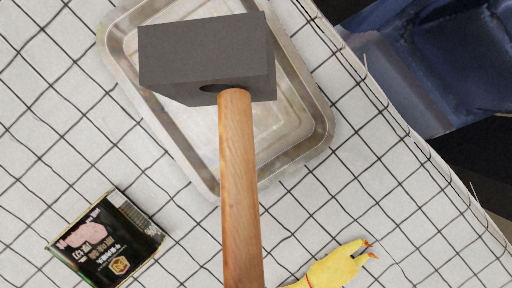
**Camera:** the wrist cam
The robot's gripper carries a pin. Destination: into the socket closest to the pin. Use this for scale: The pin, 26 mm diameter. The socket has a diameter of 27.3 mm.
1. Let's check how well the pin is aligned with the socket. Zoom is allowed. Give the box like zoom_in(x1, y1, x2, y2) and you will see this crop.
zoom_in(130, 20, 310, 200)
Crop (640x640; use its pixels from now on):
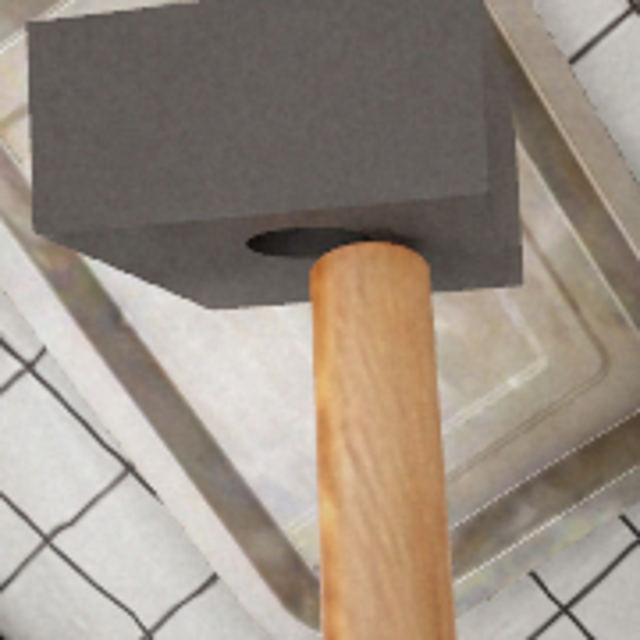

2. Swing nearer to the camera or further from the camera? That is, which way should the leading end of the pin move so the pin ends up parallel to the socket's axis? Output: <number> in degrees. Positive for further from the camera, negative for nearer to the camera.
-18.0

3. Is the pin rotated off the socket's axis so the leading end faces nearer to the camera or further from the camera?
further

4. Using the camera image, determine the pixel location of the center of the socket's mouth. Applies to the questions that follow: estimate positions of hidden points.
(309, 243)

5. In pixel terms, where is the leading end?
(370, 271)

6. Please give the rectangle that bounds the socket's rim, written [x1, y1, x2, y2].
[245, 227, 372, 258]

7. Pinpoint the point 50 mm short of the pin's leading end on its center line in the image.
(381, 489)

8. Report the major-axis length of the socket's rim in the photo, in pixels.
126 px

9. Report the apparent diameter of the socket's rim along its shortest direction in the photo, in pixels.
31 px

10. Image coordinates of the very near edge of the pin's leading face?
(370, 239)

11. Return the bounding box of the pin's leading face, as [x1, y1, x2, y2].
[310, 239, 429, 300]

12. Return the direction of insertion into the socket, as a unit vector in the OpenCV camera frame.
[-0.05, -1.00, 0.05]

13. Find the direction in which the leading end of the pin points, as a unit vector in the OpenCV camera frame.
[-0.07, -0.93, 0.35]

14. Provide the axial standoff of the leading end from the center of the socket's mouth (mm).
6.6 mm

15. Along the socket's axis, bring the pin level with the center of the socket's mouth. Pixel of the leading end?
(368, 241)
